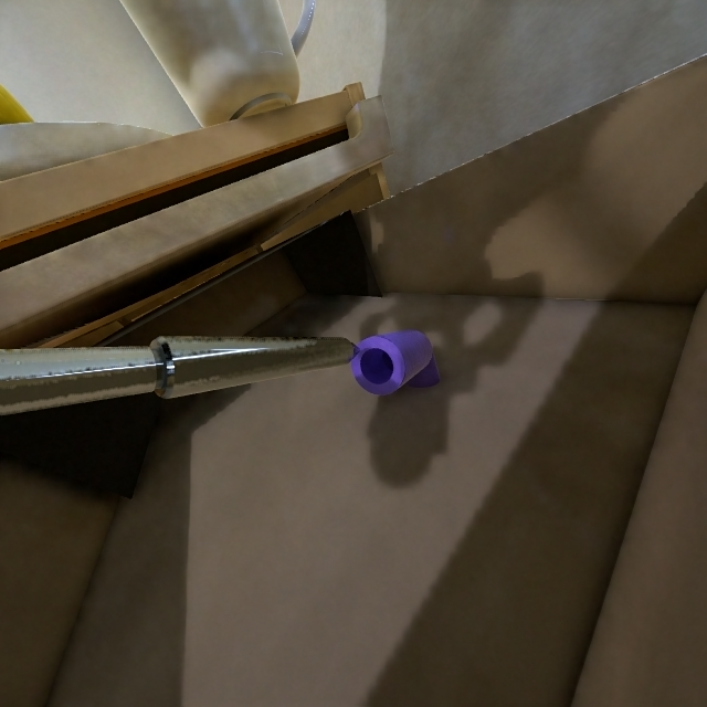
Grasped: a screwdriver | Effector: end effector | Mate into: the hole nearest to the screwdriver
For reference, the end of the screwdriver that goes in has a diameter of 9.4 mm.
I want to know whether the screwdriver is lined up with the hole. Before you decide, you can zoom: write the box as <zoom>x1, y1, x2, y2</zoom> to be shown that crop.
<zoom>310, 280, 450, 420</zoom>
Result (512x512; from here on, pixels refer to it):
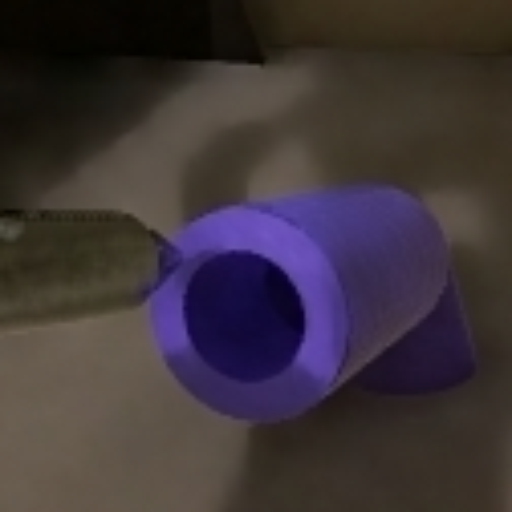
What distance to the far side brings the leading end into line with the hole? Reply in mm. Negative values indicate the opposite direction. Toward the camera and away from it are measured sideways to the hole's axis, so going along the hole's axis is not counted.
-1
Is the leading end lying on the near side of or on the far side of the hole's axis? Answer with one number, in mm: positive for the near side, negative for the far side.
-1
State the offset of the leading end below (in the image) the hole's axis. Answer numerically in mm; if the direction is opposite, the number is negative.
-8
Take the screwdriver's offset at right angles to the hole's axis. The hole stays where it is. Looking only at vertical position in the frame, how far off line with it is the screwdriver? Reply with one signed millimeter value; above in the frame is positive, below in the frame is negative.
+8 mm
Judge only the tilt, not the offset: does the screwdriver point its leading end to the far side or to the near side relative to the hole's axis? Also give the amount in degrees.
2° to the far side
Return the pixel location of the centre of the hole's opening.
(241, 316)
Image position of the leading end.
(181, 256)
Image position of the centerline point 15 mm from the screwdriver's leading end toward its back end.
(92, 264)
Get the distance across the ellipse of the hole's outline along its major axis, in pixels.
135
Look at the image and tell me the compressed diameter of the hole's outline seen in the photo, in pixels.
117
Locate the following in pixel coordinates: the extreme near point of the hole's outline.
(301, 298)
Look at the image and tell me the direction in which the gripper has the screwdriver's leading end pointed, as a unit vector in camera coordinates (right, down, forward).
[0.54, -0.06, 0.84]
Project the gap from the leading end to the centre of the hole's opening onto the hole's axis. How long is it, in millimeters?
6 mm
